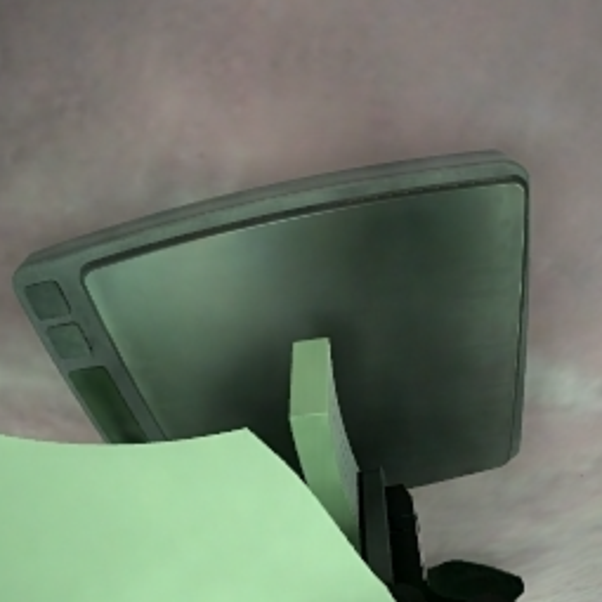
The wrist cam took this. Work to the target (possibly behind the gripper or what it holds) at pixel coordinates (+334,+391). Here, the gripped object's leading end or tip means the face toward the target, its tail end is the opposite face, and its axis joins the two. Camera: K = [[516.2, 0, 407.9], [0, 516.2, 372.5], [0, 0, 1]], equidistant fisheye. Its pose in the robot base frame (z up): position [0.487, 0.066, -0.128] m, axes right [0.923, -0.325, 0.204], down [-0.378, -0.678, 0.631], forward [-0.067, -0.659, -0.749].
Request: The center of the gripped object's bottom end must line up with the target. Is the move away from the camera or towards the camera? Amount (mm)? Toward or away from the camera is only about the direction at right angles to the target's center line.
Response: towards, 9.2 mm
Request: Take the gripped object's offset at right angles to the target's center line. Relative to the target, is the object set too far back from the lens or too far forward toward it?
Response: Too far back from the lens, 9.2 mm.
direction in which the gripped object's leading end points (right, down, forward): [-0.11, -0.75, 0.66]
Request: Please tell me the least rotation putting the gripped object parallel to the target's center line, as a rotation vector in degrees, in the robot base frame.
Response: [-6, 8, 0]
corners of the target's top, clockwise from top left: (71, 269), (531, 175), (513, 467), (215, 528)
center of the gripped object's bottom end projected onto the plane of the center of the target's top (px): (333, 417)
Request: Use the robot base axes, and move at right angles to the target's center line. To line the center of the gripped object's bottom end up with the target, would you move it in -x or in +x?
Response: +x
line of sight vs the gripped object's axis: 56°
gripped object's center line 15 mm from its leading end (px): (339, 496)
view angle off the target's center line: 42°
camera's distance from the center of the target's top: 13.3 cm
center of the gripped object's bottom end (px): (337, 444)
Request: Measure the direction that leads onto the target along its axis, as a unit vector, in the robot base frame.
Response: [0.00, 0.00, -1.00]
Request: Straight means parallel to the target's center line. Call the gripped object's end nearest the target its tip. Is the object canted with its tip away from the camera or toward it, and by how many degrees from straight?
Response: Tip toward the camera, 9°
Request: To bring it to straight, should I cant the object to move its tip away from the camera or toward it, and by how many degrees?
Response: Tip away from the camera, 9°
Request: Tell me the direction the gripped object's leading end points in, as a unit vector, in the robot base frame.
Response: [0.13, 0.11, -0.98]
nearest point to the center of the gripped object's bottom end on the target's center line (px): (338, 418)
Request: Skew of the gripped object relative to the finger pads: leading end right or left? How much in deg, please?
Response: 0°
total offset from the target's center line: 9.3 mm
